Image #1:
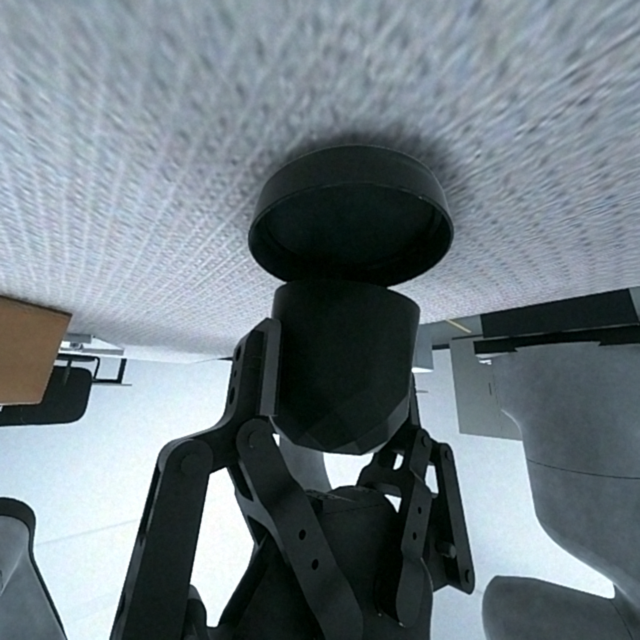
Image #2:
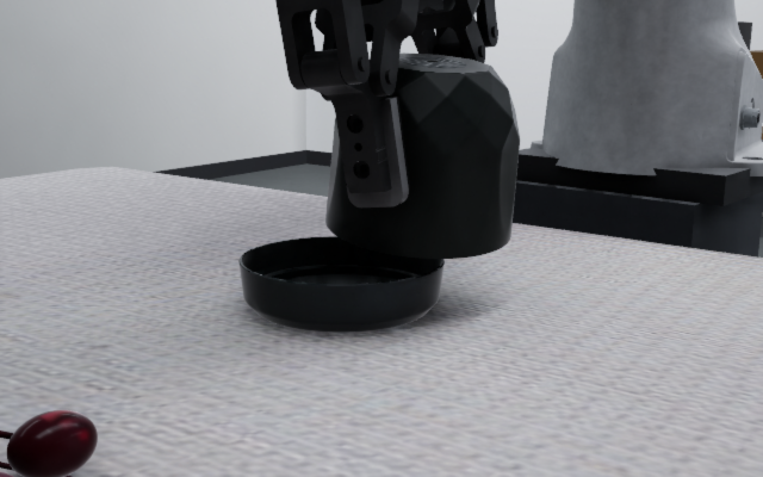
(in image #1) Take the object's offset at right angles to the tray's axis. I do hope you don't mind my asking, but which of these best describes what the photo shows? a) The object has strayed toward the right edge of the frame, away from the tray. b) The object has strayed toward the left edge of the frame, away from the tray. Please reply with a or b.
b

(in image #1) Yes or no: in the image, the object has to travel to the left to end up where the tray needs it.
No

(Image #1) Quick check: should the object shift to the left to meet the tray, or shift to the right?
It should shift to the right.

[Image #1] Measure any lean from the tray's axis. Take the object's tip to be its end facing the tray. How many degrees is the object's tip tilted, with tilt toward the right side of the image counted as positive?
7°

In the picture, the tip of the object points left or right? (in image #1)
right

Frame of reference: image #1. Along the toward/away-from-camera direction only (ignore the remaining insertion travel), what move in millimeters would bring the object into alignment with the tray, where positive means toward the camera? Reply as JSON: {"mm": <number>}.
{"mm": 30.8}

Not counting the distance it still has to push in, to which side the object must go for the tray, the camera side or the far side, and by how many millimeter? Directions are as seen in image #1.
To the camera side, 30.8 mm.

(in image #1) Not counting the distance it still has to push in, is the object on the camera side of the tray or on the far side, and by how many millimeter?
On the far side, 30.8 mm.

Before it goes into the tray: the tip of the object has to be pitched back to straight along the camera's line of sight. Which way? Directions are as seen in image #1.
Away from the lens

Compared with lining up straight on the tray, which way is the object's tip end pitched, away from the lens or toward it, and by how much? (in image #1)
Toward the lens, 2°
